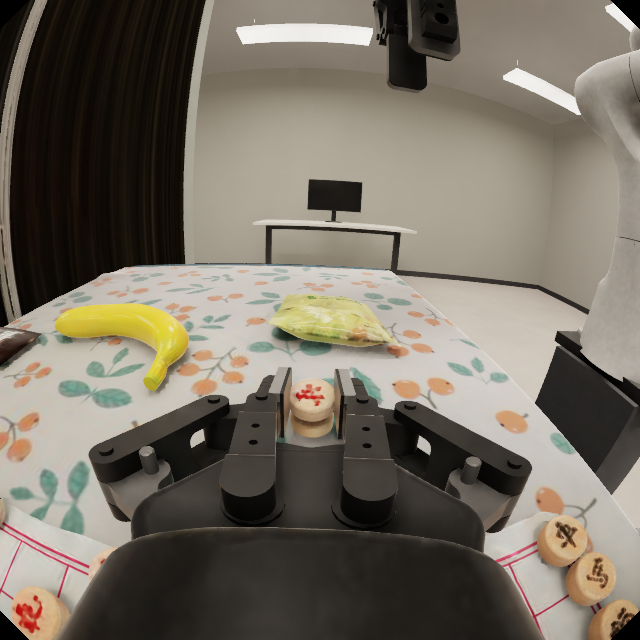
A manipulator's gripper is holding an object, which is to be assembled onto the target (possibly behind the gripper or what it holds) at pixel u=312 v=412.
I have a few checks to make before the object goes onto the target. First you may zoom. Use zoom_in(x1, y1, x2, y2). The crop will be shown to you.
zoom_in(250, 350, 350, 450)
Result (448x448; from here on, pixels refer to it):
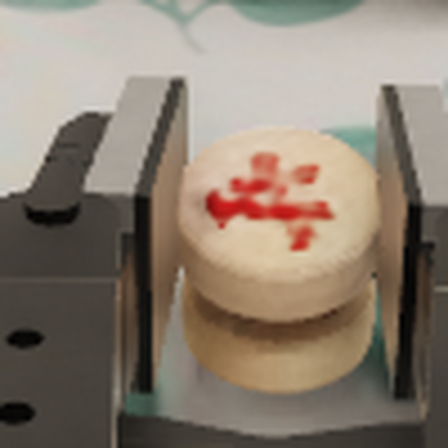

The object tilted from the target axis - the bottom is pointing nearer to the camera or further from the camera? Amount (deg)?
10 degrees further

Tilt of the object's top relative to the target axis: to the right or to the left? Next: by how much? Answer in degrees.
1 degree left

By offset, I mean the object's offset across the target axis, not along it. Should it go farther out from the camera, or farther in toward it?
Farther out from the camera, 5 mm.

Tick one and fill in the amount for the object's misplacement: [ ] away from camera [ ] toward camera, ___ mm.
Toward camera, 5 mm

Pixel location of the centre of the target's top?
(279, 278)

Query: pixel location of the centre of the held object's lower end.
(278, 247)

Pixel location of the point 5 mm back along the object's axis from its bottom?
(279, 219)

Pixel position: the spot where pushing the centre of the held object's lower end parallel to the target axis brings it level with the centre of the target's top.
(276, 303)

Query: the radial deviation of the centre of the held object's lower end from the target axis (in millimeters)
5
